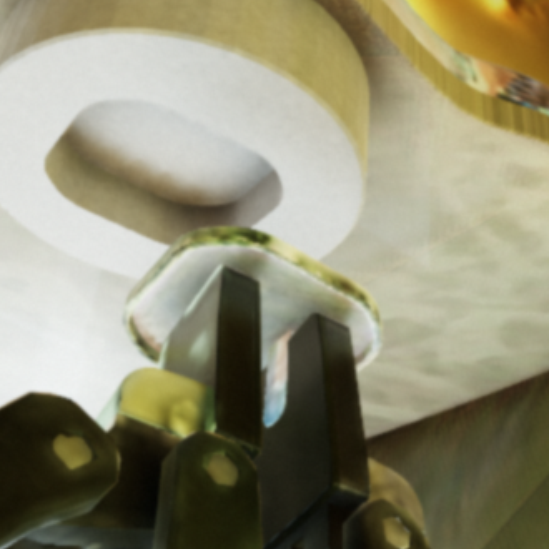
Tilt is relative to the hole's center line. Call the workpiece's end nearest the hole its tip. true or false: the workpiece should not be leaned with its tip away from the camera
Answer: true
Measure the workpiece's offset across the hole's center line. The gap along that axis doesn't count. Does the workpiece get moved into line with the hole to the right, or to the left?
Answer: left
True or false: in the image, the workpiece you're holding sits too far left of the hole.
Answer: False
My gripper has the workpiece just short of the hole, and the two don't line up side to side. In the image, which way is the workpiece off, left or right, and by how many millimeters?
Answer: Right, 20.4 mm
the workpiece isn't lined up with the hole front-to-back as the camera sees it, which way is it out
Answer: forward, toward the camera
